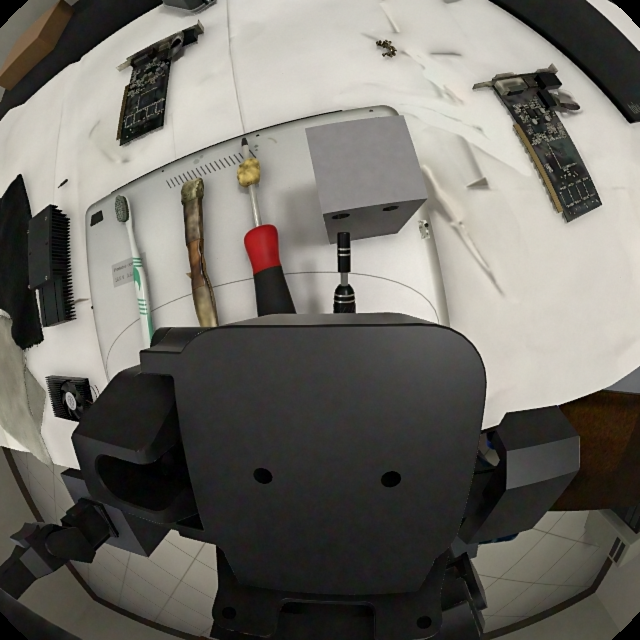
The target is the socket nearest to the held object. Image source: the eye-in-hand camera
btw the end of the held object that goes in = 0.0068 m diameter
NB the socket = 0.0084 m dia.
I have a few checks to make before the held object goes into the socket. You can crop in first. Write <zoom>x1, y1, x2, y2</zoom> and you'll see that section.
<zoom>290, 190, 400, 300</zoom>
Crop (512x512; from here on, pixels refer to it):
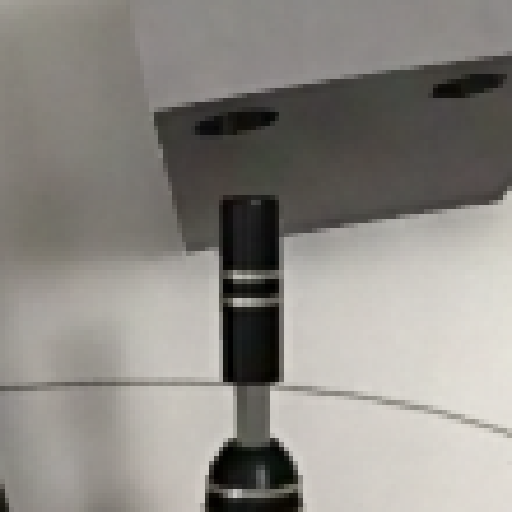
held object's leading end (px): (249, 197)
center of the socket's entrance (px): (236, 122)
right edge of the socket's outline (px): (276, 115)
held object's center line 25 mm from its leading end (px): (252, 428)
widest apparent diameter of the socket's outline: 80 px
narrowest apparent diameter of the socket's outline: 21 px
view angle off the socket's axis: 75 degrees
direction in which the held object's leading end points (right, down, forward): [-0.03, -0.93, -0.36]
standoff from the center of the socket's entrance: 8 mm
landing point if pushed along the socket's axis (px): (235, 128)
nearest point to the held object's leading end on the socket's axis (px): (250, 193)
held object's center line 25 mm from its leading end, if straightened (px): (294, 432)
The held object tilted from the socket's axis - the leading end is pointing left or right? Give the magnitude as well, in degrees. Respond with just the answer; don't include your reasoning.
right, 10 degrees
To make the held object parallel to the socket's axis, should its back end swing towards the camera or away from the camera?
towards
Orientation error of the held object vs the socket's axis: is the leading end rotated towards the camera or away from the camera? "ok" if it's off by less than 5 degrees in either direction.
towards
